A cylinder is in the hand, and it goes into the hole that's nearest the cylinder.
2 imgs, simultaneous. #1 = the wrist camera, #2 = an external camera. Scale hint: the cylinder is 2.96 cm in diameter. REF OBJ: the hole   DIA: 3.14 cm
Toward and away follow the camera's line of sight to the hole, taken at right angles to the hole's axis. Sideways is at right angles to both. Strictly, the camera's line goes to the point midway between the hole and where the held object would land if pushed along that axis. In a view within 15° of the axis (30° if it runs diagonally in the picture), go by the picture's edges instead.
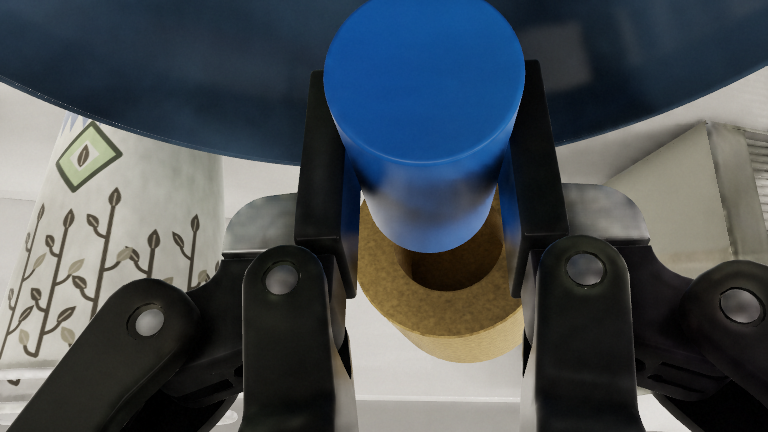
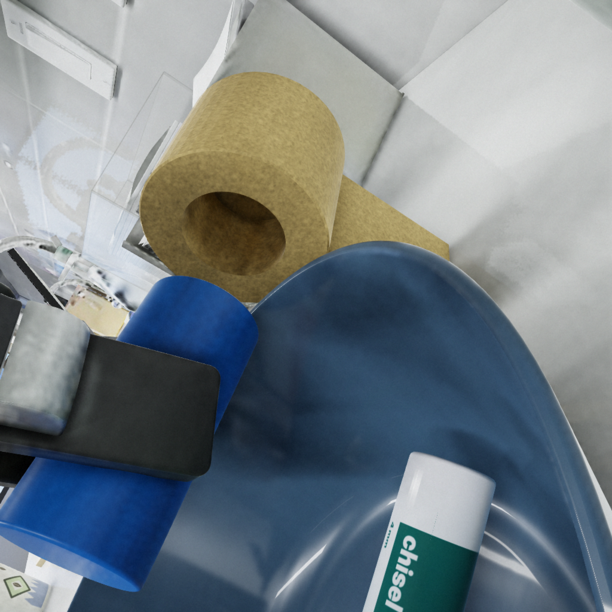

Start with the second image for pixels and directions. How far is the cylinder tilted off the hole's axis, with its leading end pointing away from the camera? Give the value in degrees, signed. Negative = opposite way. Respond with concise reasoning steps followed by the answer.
If it were straight, the cylinder would be seen about 51° from end-on
It's seen about 58° from end-on
Its rear end leans 58 - 51 = 7° away from the camera, so its leading end points towards the camera
Answer: -7

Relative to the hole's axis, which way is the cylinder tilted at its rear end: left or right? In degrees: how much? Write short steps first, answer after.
Leading end at (205, 316)
50 mm back along its center line: (97, 505)
If it were straight, that would be at (132, 509)
The difference has a component of 34.6 px left
At about 5.32 px/mm, that's 34.6 / 5.32 = 6.5 mm
Its rear end leans asin(6.5 / 50) = 7° that way, so its leading end points right
Answer: left, 7°
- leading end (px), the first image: (429, 192)
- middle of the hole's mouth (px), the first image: (447, 237)
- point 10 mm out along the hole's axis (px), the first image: (442, 225)
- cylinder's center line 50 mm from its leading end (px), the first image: (424, 100)
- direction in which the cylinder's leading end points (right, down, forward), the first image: [0.09, 0.26, 0.96]
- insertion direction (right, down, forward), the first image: [0.22, 0.35, 0.91]
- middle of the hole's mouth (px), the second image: (233, 236)
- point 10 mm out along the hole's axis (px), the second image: (224, 258)
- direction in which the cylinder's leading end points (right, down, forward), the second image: [0.30, -0.73, 0.61]
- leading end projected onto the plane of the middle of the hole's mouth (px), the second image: (234, 237)
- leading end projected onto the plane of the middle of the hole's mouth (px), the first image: (446, 235)
